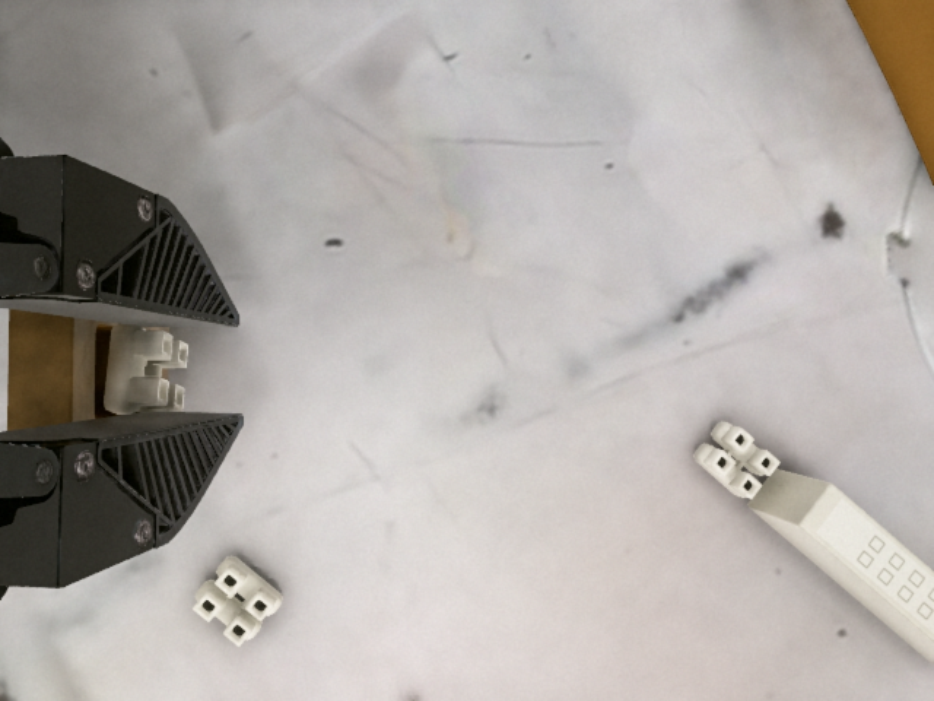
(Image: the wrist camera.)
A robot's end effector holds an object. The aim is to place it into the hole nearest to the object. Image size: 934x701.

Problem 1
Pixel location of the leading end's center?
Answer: [120, 372]
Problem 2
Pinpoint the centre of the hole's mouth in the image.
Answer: [109, 373]
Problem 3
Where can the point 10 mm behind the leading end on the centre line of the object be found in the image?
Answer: [158, 372]
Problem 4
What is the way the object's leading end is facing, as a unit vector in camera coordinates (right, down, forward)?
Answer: [-1.00, 0.01, 0.02]
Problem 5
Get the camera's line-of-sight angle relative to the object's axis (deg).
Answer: 64
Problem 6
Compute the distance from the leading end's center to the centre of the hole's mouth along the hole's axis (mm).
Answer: 3.8
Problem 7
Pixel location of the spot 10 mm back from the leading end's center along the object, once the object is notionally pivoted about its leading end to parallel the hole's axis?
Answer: [160, 372]
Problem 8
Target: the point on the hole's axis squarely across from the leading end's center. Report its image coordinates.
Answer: [124, 373]
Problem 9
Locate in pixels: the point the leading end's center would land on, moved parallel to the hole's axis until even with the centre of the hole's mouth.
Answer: [105, 372]
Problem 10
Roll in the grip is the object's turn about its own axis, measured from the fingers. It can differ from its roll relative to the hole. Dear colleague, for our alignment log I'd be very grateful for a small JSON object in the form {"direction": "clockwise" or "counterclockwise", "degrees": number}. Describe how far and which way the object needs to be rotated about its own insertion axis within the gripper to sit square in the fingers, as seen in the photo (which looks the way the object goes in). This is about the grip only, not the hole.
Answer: {"direction": "counterclockwise", "degrees": 11}
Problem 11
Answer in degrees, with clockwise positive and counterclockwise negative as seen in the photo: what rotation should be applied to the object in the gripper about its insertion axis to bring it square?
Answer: -11°
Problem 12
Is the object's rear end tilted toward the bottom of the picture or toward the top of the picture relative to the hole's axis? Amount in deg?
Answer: 0 degrees
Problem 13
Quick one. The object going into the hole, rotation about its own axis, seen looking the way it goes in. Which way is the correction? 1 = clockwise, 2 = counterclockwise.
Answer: 2
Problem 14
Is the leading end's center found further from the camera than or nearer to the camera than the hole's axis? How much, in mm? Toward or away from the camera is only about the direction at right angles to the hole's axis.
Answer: 3.1 mm nearer
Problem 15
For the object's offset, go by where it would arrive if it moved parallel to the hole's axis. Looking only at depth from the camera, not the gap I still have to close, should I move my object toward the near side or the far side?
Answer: Toward the far side.
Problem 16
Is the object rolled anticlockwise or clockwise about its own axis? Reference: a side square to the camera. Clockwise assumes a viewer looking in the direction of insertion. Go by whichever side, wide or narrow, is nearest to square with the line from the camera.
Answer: Clockwise
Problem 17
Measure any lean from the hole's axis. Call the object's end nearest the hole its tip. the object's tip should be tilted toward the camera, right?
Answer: yes
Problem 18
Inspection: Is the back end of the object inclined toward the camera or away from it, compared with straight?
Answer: The back end is inclined 8° toward the camera.
